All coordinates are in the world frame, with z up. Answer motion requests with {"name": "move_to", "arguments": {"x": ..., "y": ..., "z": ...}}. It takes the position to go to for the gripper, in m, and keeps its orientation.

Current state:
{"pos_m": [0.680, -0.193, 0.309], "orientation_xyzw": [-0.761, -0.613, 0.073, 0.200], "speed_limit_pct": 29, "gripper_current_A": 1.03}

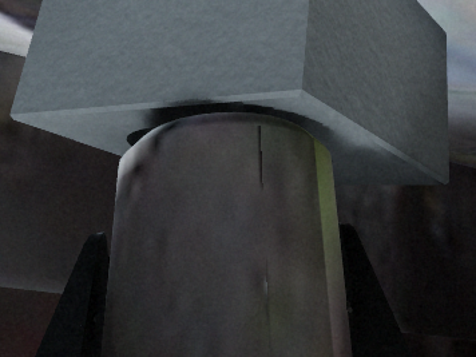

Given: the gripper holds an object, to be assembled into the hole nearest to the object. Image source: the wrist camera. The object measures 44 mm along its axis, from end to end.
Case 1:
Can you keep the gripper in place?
{"name": "move_to", "arguments": {"x": 0.680, "y": -0.193, "z": 0.309}}
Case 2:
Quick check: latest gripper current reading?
1.03 A
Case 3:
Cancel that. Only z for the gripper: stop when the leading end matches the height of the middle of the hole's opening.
{"name": "move_to", "arguments": {"x": 0.680, "y": -0.193, "z": 0.306}}
